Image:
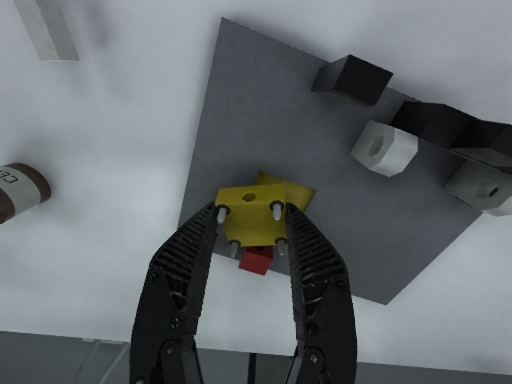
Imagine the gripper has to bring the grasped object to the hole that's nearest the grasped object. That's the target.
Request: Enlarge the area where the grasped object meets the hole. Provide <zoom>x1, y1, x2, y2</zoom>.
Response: <zoom>140, 90, 350, 300</zoom>
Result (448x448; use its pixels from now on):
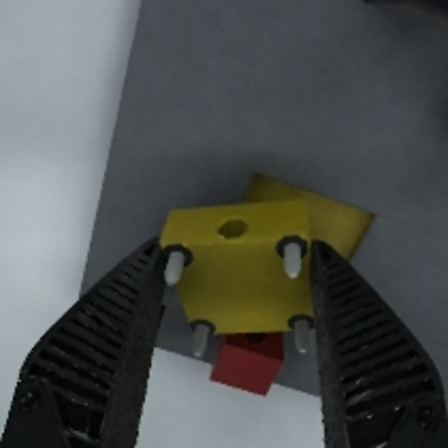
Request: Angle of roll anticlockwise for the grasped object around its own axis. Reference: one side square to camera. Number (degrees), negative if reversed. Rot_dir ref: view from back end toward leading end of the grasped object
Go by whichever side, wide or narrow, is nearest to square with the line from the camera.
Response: +13
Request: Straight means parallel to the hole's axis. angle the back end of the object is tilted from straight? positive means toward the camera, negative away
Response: -12°
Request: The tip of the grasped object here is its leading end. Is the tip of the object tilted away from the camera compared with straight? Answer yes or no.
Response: no
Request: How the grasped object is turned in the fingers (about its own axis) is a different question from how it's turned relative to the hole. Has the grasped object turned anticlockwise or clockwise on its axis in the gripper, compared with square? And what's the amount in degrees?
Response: 9° anticlockwise
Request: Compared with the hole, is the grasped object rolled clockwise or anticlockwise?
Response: anticlockwise
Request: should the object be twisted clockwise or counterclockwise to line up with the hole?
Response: clockwise
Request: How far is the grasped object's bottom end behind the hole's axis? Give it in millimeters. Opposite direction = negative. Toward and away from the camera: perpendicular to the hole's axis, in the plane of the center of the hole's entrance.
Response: -1
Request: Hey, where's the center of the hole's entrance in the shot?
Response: (291, 247)
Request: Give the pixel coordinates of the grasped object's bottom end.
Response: (246, 252)
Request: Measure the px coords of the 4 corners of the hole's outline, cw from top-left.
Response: (253, 171), (378, 215), (324, 312), (213, 276)
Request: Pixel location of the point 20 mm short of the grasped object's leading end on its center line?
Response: (242, 294)
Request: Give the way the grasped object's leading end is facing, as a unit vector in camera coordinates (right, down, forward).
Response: [0.07, -0.62, 0.78]
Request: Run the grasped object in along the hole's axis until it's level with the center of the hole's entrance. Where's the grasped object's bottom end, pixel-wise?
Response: (248, 243)
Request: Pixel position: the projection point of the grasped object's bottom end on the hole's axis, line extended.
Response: (292, 257)
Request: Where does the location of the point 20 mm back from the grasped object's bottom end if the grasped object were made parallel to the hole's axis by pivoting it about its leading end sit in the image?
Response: (243, 284)
